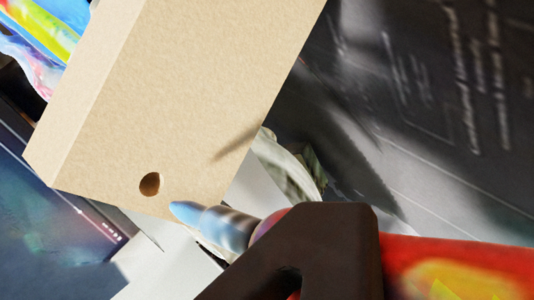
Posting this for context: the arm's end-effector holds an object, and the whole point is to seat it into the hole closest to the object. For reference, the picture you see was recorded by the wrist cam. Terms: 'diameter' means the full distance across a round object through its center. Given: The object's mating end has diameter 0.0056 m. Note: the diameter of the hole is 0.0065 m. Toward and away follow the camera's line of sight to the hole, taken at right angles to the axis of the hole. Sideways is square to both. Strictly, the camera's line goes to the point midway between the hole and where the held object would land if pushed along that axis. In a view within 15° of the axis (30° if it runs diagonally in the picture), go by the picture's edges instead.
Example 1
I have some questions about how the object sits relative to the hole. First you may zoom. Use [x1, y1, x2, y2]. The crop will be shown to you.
[130, 110, 320, 300]
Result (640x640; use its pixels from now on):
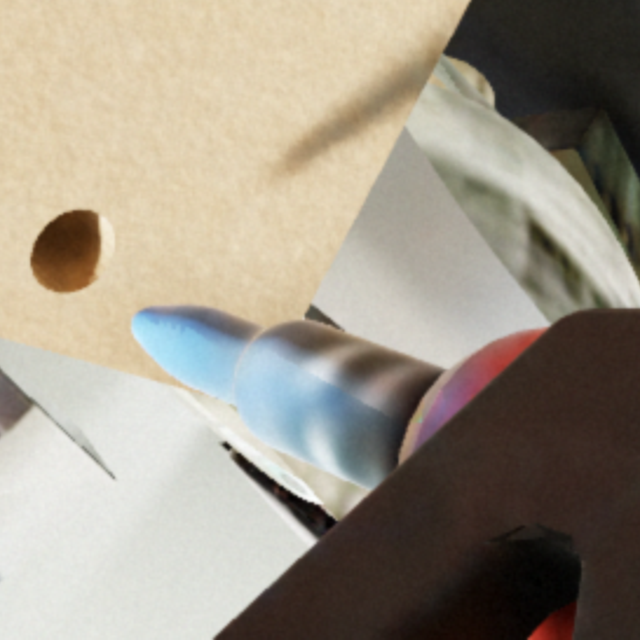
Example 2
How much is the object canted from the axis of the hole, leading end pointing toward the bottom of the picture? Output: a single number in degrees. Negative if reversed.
12
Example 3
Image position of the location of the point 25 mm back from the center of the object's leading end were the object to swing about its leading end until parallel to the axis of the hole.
(345, 498)
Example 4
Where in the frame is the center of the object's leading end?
(140, 321)
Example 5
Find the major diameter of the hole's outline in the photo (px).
93 px
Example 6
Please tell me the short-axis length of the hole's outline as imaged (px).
74 px
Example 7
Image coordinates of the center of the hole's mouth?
(73, 251)
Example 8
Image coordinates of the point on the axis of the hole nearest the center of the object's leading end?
(113, 285)
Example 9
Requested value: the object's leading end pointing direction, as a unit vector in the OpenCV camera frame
[-0.70, -0.17, 0.70]
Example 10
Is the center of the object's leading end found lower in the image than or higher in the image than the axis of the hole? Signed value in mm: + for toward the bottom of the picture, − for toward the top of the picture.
1
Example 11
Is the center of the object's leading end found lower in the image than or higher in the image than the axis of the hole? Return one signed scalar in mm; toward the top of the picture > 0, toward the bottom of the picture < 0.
-1
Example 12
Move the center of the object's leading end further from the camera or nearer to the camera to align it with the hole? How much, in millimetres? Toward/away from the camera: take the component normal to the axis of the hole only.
Nearer, 4 mm
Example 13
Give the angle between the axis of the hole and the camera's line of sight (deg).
38°
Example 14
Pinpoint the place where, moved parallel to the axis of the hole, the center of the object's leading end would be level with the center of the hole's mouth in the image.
(100, 286)
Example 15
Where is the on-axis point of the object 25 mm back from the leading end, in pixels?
(383, 419)
